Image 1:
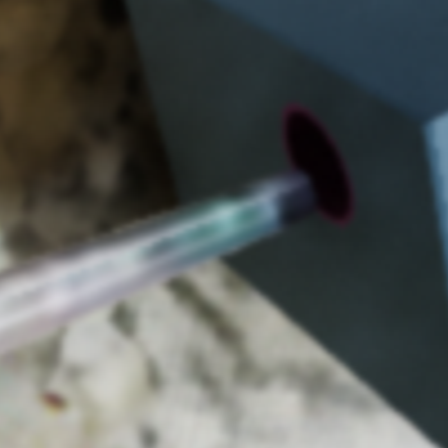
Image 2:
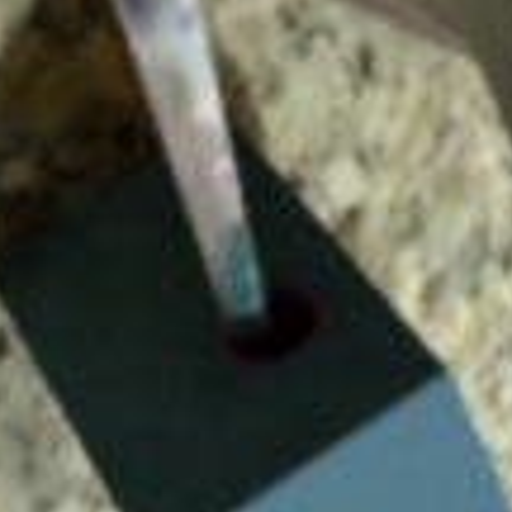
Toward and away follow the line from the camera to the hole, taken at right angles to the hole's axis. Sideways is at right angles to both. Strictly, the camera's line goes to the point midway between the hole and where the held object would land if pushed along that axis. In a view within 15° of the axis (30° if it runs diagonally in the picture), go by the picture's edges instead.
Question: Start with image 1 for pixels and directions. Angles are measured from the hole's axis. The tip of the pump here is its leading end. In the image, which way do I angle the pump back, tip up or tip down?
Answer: Tip up
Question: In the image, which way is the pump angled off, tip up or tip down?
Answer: Tip down
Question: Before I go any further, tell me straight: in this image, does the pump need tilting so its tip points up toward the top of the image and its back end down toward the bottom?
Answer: Yes
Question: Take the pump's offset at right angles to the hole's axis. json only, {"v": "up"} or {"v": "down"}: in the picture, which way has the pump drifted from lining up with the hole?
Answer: {"v": "down"}
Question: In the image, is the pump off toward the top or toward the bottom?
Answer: Bottom
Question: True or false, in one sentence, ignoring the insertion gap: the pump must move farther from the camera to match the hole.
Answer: False, it must not move farther from the camera.
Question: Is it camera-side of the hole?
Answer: No.
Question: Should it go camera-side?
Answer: Yes.
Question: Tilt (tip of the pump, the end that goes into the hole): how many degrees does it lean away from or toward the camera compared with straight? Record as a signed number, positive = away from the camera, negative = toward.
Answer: 10°
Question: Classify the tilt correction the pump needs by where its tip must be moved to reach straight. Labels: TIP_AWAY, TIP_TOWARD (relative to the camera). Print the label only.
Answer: TIP_TOWARD
